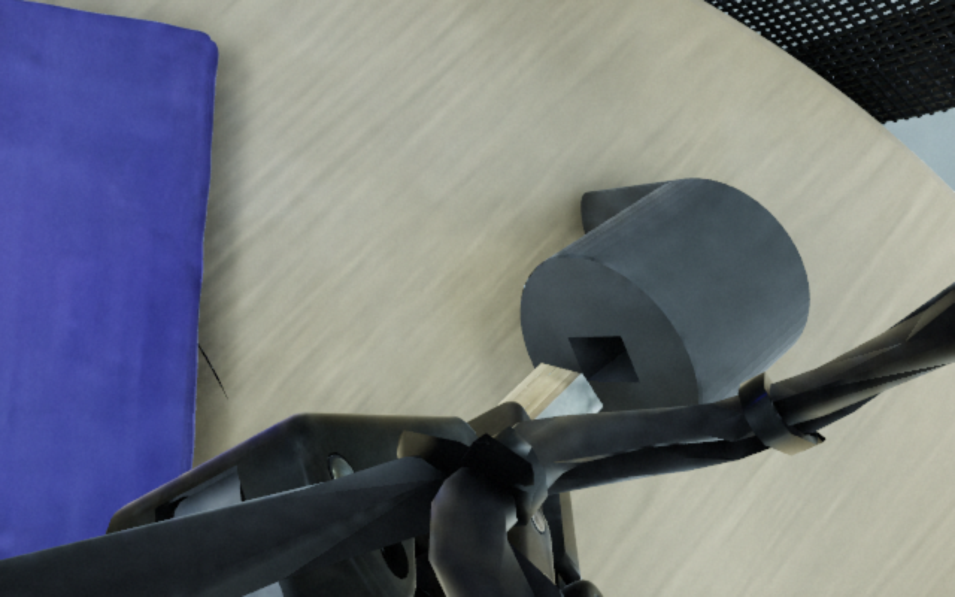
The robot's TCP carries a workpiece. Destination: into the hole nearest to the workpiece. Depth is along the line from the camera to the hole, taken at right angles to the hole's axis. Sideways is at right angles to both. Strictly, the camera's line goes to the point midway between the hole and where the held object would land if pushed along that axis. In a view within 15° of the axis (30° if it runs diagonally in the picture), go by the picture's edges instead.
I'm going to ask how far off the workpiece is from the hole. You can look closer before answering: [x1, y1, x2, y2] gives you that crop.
[520, 300, 690, 470]
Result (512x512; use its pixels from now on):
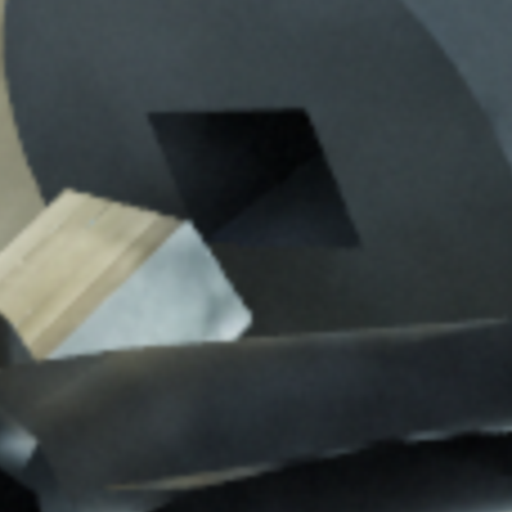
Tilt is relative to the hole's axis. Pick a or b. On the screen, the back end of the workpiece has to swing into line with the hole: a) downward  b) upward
b
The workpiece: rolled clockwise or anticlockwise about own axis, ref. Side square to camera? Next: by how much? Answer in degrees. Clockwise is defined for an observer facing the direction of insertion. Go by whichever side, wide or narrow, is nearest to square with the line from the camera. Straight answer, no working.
Clockwise, 32 degrees
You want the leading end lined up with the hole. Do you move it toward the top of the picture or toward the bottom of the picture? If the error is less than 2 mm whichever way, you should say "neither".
neither
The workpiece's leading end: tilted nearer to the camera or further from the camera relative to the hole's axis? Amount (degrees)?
Nearer, 13 degrees
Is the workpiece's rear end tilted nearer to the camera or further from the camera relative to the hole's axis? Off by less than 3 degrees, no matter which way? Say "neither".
Further
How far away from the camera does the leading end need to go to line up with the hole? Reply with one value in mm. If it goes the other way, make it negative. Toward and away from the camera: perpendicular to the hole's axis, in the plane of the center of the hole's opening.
-3.4
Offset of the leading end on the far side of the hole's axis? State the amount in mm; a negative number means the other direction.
+3.4
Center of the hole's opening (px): (252, 179)
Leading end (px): (160, 250)
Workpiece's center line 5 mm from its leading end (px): (116, 294)
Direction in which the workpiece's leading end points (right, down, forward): [0.70, -0.62, 0.36]
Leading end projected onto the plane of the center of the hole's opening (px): (231, 196)
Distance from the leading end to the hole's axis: 3.4 mm
